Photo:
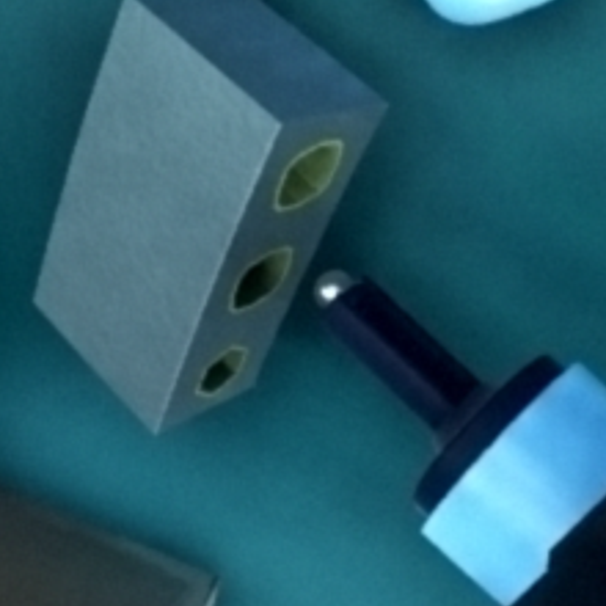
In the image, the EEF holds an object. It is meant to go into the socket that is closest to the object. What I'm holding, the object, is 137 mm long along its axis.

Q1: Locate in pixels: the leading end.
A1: [320, 277]
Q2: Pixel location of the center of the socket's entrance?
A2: [261, 279]
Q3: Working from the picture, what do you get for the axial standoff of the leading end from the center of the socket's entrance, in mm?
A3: 9.3
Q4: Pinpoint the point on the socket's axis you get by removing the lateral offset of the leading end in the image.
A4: [294, 311]
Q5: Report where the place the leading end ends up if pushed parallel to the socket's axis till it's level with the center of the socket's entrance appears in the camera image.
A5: [286, 246]
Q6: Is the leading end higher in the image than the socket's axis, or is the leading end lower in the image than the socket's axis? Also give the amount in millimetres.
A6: 7.6 mm higher
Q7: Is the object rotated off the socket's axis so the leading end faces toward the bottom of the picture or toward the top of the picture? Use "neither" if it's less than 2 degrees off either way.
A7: neither
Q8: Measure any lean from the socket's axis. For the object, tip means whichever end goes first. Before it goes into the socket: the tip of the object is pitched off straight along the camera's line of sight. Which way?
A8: Toward the lens
